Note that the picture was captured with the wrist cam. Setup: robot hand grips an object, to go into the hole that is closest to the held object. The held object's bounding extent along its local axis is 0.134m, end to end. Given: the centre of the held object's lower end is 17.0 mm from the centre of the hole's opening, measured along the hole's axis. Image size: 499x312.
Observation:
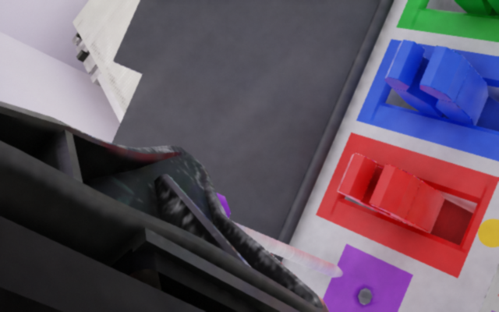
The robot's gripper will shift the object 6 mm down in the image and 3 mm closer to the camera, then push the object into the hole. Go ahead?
No. Tilt the object's tail end 4 degrees down in the image and 8 degrees closer to the camera, pivoting on its leading end. Then make that move, and slide it straight in.
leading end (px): (340, 273)
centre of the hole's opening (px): (362, 295)
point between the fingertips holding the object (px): (133, 171)
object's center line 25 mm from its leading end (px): (300, 257)
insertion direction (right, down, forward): [0.61, 0.30, 0.73]
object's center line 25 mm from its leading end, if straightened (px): (306, 263)
